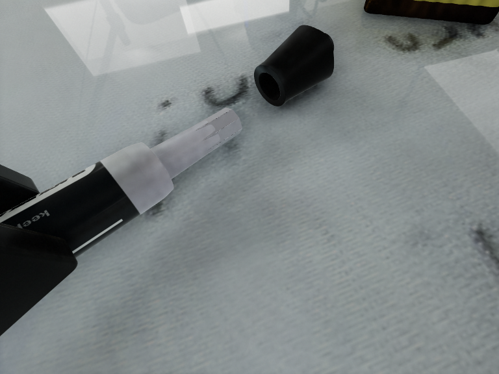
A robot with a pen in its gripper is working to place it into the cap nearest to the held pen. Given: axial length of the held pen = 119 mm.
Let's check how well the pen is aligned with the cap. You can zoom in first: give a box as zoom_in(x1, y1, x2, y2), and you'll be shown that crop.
zoom_in(130, 0, 330, 200)
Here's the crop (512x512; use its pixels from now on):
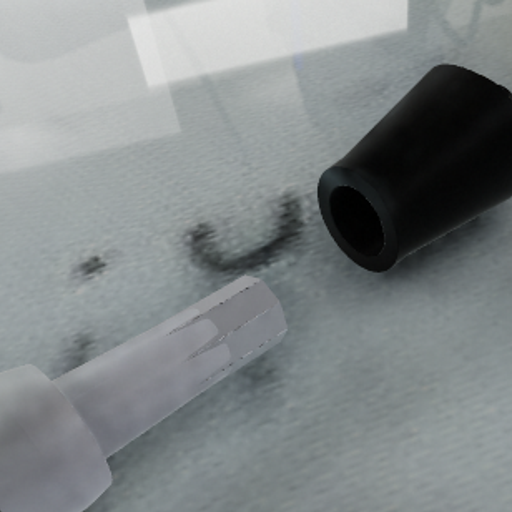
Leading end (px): (262, 309)
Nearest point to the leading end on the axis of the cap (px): (249, 303)

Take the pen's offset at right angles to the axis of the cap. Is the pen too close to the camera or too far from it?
Too close

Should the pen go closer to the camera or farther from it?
Farther
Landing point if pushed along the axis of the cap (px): (371, 226)
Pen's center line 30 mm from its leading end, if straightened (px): (63, 461)
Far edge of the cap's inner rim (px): (340, 234)

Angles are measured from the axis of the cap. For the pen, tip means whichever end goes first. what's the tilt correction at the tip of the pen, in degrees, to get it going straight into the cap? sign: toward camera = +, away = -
+7°

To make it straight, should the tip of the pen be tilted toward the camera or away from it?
The tip should be tilted 7° toward the camera.
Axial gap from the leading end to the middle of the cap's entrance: 19.2 mm
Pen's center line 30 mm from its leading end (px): (49, 438)
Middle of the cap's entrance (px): (356, 222)
